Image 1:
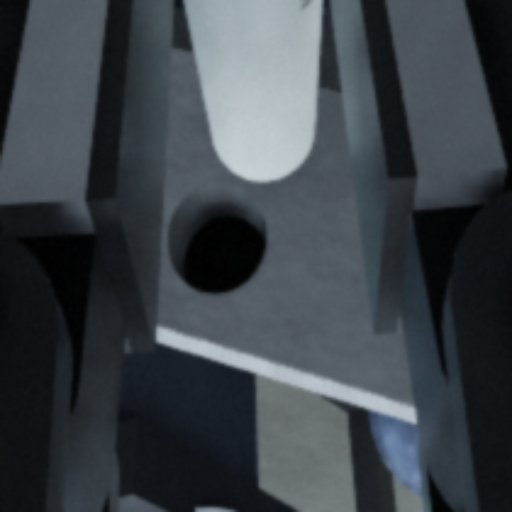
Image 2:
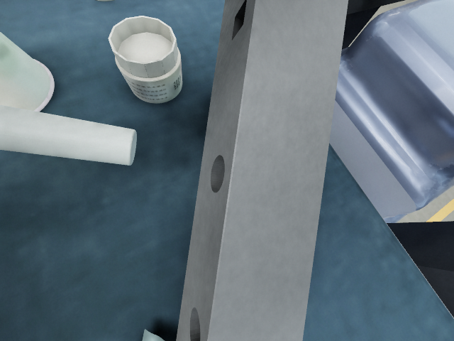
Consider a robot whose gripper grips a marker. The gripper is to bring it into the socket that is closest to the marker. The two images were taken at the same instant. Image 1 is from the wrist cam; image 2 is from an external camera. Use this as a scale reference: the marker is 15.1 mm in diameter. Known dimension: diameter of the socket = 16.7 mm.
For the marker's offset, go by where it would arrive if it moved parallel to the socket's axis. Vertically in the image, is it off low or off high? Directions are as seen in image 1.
High
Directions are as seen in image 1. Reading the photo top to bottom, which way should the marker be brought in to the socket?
Toward the bottom
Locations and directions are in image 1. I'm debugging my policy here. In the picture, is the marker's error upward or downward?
Upward
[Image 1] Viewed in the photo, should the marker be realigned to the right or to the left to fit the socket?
Left
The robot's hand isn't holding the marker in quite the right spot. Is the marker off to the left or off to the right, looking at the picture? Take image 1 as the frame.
It's off to the right.
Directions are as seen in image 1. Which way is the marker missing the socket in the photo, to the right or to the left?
It's missing it to the right.
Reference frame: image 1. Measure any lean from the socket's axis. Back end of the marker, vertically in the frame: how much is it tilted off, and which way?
3°, up
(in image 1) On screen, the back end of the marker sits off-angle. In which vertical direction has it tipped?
Up
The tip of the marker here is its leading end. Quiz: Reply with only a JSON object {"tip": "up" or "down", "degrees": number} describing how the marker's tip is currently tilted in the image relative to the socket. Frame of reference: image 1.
{"tip": "down", "degrees": 3}
